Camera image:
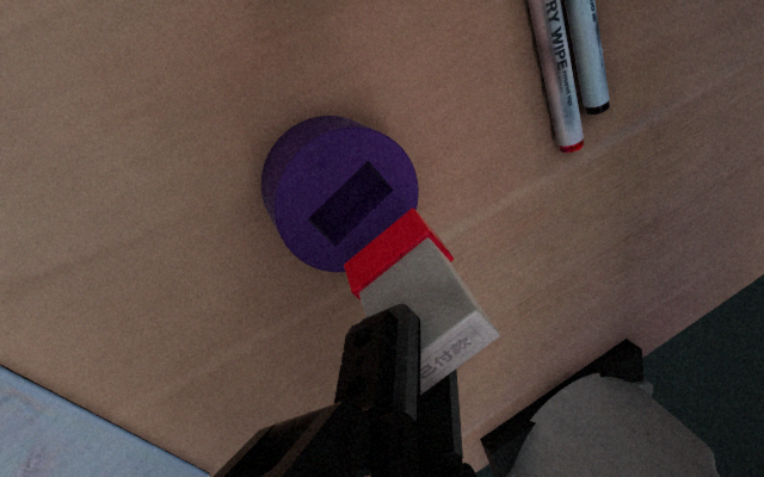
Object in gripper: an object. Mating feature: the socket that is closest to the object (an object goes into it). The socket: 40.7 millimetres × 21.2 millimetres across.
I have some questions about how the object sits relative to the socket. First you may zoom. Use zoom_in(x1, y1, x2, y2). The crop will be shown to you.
zoom_in(240, 137, 580, 477)
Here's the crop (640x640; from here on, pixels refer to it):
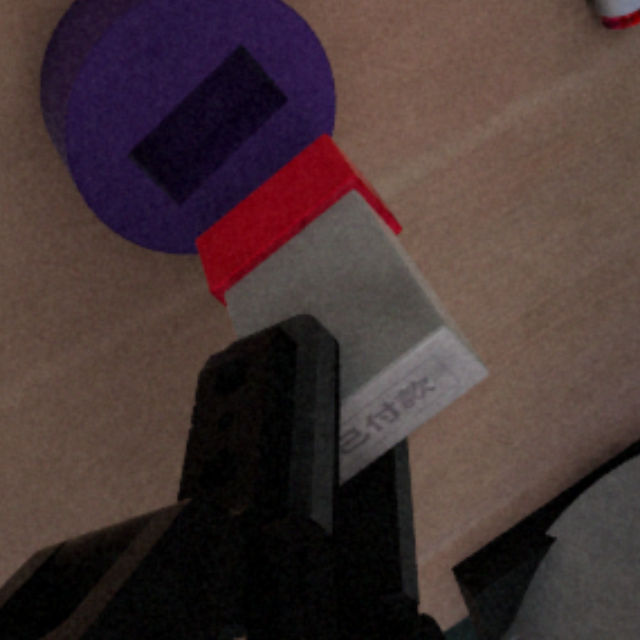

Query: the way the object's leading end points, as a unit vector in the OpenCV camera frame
[-0.22, -0.47, 0.85]

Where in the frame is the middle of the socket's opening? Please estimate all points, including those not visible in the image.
(209, 126)

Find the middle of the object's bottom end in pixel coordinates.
(283, 211)

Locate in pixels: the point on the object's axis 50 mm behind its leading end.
(352, 351)

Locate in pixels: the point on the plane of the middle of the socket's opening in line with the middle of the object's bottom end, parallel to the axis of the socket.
(221, 152)

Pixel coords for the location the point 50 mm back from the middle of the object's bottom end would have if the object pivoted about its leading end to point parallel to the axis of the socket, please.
(399, 323)

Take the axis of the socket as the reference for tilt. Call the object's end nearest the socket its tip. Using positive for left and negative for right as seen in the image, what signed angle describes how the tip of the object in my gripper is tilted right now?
-10.0°

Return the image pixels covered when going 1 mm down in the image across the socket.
3.6

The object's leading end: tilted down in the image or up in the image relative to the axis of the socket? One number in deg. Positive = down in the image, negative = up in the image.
-4.8

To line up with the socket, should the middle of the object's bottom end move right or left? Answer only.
Left

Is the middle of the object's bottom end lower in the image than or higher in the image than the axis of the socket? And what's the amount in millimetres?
Lower, 8 mm

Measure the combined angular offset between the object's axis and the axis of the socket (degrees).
11.1 degrees
